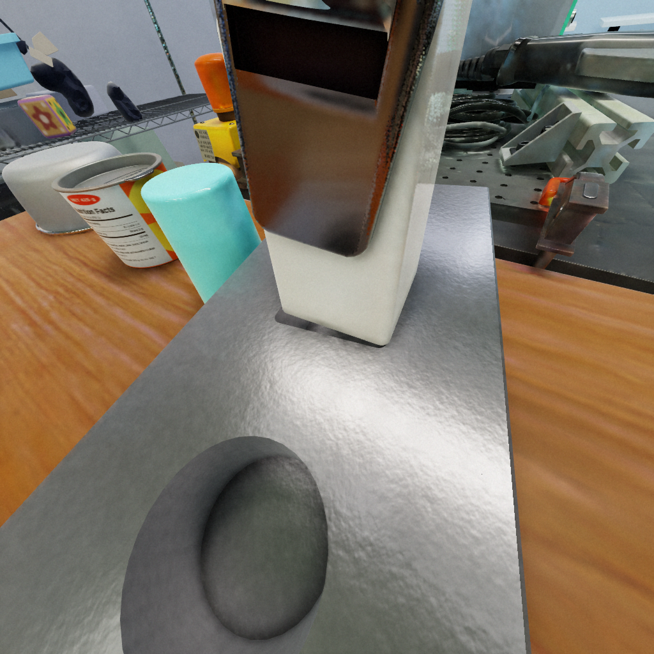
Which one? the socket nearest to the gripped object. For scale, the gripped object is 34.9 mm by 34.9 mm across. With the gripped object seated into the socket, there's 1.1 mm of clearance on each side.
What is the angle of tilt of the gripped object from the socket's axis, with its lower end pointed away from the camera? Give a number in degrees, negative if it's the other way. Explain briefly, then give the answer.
If it were straight, the gripped object would be seen about 47° from end-on
It's seen about 45° from end-on
Its rear end leans 47 - 45 = 2° towards the camera, so its lower end points away from the camera
Answer: 2

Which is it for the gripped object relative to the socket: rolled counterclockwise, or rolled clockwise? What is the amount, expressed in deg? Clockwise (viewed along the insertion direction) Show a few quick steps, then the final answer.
Across its lower end, its midline runs from (306, 278) to (403, 305)
Matched to the socket, that would run from (304, 281) to (405, 301)
So it's rolled about 6° clockwise
Answer: 6 degrees clockwise

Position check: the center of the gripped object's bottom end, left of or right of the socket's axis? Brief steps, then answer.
Lower end at (351, 290), socket at (343, 293)
Gap along the axis ≈ 2.7 mm
Pushed straight in, it lands at (351, 296)
Its miss has a component of 8.4 px right
Scale that way ≈ 2.89 px/mm
Offset = 8.4 / 2.89 = 2.9 mm
Answer: Right

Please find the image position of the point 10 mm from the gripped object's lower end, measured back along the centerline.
(351, 267)

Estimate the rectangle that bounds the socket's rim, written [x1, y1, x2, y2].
[271, 254, 406, 350]

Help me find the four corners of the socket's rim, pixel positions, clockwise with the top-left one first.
(314, 254), (406, 269), (385, 350), (271, 320)

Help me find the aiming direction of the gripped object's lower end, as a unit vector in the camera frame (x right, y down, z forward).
[0.08, 0.59, 0.80]

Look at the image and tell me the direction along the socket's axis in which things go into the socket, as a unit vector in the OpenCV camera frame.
[0.08, 0.61, 0.79]

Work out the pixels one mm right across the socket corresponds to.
2.9

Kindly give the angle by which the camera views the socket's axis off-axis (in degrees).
46
